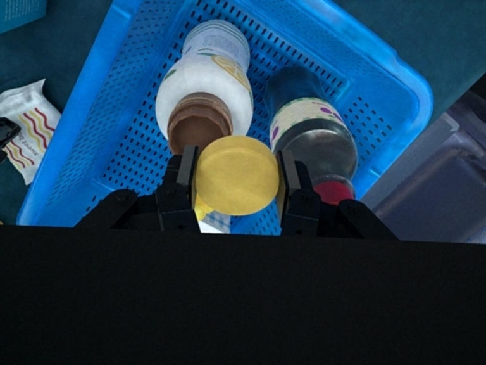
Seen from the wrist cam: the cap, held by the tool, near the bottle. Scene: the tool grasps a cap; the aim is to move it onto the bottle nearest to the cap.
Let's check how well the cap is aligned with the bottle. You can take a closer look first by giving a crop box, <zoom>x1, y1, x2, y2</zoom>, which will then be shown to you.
<zoom>140, 10, 380, 250</zoom>
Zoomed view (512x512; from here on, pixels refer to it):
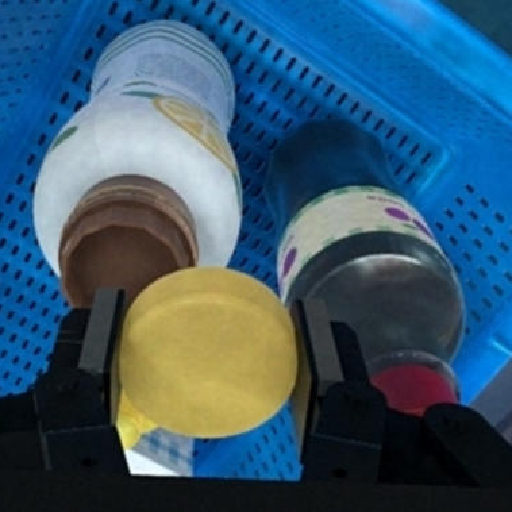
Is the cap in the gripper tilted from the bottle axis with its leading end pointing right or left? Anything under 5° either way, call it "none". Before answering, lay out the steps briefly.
Leading end at (208, 338)
10 mm back along its center line: (207, 363)
If it were straight, that would be at (208, 359)
The difference has a component of 0.5 px right
At about 4.42 px/mm, that's 0.5 / 4.42 = 0.1 mm
Its tail end leans asin(0.1 / 10) = 1° that way, so its leading end points left
Final answer: none
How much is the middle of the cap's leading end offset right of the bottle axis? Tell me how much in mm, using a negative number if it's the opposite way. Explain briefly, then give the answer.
Leading end at (208, 338), bottle at (123, 280)
Gap along the axis ≈ 33.3 mm
Pushed straight on, it lands at (209, 279)
Its miss has a component of 85.4 px right
Scale that way ≈ 3.74 px/mm
Offset = 85.4 / 3.74 = 22.8 mm
Final answer: 22.8
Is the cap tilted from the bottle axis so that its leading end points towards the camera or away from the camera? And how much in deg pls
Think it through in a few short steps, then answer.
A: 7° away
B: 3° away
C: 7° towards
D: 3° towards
Leading end at (208, 338)
10 mm back along its center line: (207, 363)
If it were straight, that would be at (208, 359)
The difference has a component of 4.5 px away from the camera
At about 3.84 px/mm, that's 4.5 / 3.84 = 1.2 mm
Its tail end leans asin(1.2 / 10) = 7° that way, so its leading end points towards the camera
Final answer: C
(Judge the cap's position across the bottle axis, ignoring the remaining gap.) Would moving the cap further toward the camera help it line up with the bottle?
No
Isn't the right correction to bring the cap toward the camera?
No
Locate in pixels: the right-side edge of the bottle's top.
(187, 288)
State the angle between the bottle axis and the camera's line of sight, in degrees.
25
